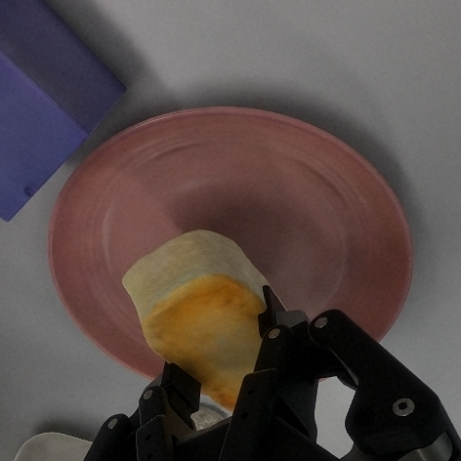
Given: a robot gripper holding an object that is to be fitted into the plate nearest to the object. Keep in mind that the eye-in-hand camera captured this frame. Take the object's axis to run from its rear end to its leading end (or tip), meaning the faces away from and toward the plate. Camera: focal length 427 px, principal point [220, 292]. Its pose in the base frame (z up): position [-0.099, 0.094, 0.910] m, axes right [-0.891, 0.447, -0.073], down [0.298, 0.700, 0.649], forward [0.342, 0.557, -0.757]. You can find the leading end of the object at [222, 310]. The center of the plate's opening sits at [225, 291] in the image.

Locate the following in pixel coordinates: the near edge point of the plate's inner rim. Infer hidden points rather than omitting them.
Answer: [243, 115]

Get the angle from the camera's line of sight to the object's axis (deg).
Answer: 46 degrees

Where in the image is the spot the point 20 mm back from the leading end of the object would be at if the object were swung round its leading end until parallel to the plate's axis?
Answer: [220, 337]

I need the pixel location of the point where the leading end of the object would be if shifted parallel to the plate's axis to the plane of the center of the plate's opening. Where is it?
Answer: [225, 290]

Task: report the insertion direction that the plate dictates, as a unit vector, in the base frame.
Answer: [0.00, 0.00, -1.00]

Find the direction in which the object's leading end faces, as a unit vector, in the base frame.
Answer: [0.18, -0.13, -0.97]

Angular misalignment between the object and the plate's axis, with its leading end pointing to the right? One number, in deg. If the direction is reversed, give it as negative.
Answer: -13

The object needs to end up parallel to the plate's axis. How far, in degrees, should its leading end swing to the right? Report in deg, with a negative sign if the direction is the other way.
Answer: +13

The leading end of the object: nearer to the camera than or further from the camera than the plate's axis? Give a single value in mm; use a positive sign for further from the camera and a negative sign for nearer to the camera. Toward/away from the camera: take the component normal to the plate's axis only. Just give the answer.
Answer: -1.0

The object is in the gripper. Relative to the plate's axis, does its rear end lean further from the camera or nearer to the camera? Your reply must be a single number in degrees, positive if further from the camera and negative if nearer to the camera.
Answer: +1

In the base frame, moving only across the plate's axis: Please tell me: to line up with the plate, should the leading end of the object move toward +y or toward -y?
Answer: +y
